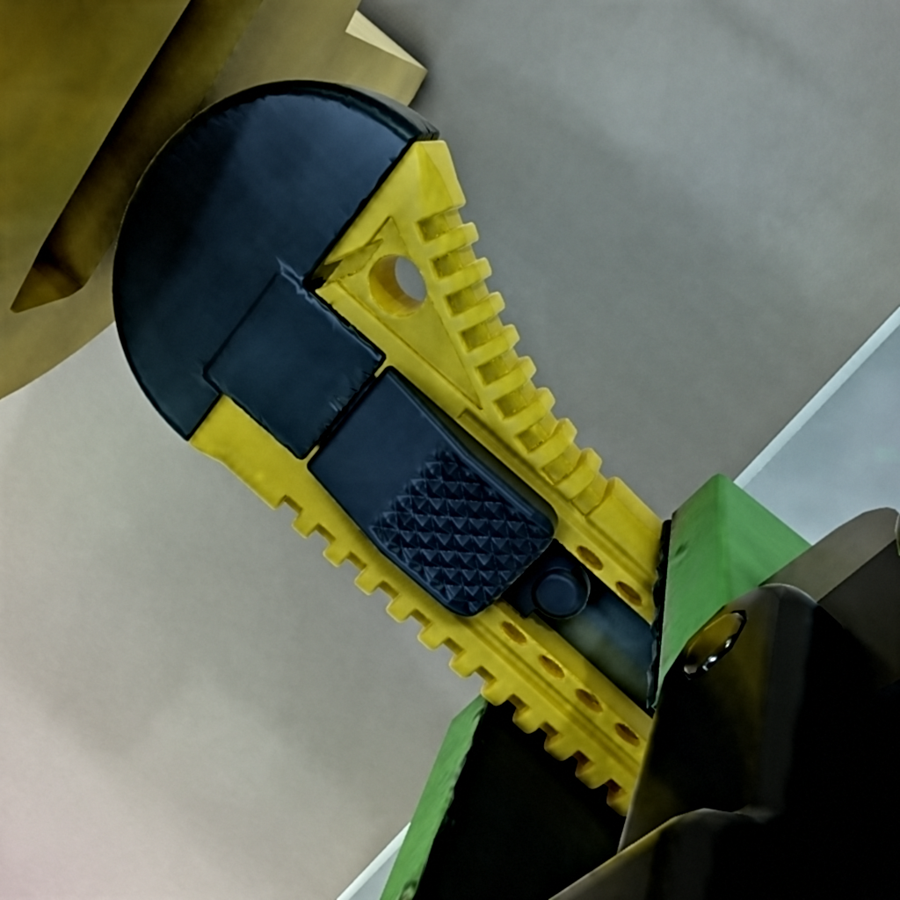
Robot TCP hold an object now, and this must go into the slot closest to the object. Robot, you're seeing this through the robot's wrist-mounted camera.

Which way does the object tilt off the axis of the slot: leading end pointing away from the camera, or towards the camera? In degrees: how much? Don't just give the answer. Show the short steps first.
Leading end at x=165, y=165
50 mm back along its center line: x=547, y=502
If it were straight, that would be at x=554, y=492
The difference has a component of 1.4 px towards the camera
At about 1.27 px/mm, that's 1.4 / 1.27 = 1.1 mm
Its rear end leans asin(1.1 / 50) = 1° that way, so its leading end points away from the camera
Answer: 1 deg away

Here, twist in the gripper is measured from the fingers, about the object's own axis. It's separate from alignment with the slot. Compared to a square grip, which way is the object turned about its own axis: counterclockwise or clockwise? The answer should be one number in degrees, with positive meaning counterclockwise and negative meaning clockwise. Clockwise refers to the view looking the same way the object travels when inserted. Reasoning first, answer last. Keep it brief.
Across its leading end, its midline runs from x=123, y=229 to x=209, y=98
Square in the fingers, that would run from x=123, y=229 to x=210, y=98
So it's rolled about 1° counterclockwise
Answer: 1

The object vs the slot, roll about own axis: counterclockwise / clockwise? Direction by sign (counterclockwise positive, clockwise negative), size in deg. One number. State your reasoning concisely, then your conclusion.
Across its leading end, its midline runs from x=123, y=229 to x=209, y=98
Matched to the slot, that would run from x=124, y=228 to x=208, y=98
So it's rolled about 1° clockwise
Answer: -1

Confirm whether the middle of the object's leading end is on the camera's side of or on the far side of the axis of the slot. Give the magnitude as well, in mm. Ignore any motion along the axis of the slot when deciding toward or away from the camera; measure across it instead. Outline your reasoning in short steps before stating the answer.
Leading end at x=165, y=165, slot at x=151, y=125
Gap along the axis ≈ 0.2 mm
Pushed straight in, it lands at x=163, y=164
Its miss has a component of 33.5 px away from the camera
Scale that way ≈ 3.85 px/mm
Offset = 33.5 / 3.85 = 8.7 mm
Answer: 8.7 mm to the far side

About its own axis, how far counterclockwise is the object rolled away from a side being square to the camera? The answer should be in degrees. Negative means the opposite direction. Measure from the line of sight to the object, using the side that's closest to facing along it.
20

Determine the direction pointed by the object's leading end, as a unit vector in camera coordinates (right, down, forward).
[-0.75, -0.66, 0.00]

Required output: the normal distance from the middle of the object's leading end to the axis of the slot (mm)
8.9
